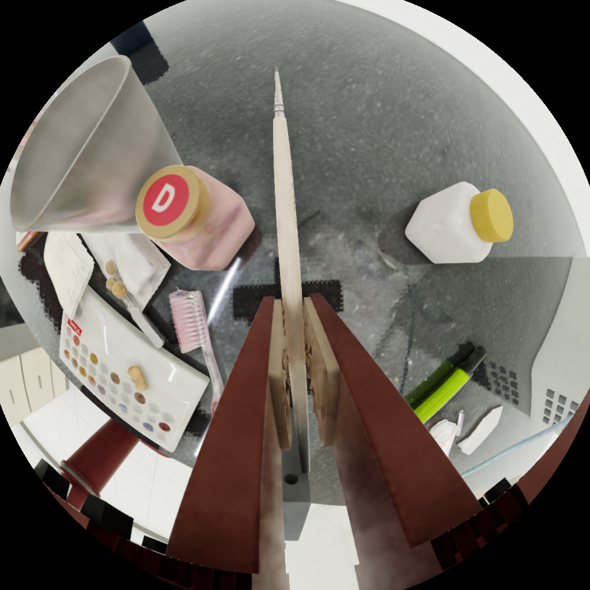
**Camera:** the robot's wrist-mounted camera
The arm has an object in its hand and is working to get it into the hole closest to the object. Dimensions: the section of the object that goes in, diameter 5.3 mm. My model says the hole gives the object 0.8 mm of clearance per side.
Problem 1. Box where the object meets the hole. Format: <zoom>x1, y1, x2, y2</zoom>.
<zoom>260, 410, 360, 510</zoom>
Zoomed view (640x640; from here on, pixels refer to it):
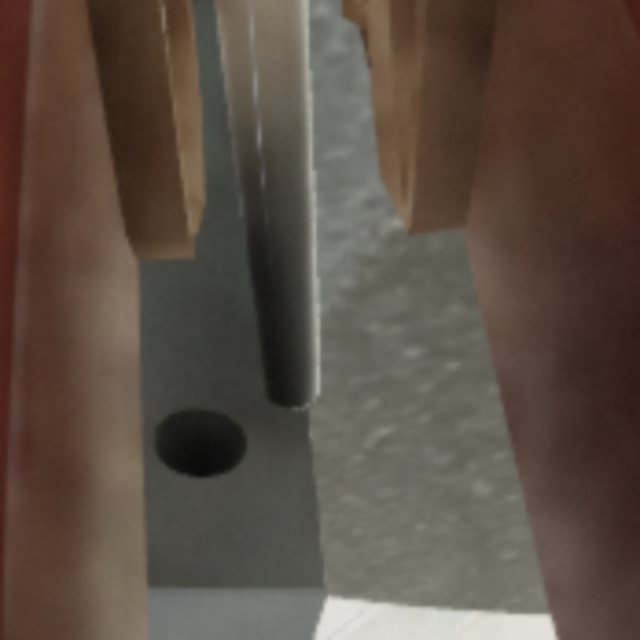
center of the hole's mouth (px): [199, 442]
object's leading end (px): [293, 399]
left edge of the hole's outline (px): [152, 434]
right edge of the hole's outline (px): [246, 449]
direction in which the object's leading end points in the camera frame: [0.07, 0.99, 0.10]
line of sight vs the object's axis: 37 degrees
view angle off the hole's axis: 36 degrees
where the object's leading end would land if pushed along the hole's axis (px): [289, 416]
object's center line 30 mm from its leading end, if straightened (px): [347, 120]
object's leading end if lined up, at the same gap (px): [202, 425]
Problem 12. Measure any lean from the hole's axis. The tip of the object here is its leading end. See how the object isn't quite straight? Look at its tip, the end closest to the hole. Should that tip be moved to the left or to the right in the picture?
Left
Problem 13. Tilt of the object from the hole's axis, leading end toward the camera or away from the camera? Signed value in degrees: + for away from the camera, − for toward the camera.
2
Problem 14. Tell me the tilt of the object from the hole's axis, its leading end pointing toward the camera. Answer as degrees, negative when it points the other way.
-2
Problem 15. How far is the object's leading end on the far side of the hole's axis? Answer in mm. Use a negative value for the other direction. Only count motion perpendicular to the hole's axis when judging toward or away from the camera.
3.9
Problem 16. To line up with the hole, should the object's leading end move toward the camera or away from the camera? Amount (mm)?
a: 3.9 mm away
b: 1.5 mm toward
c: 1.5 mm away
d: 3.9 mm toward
d
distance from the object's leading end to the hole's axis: 7.3 mm
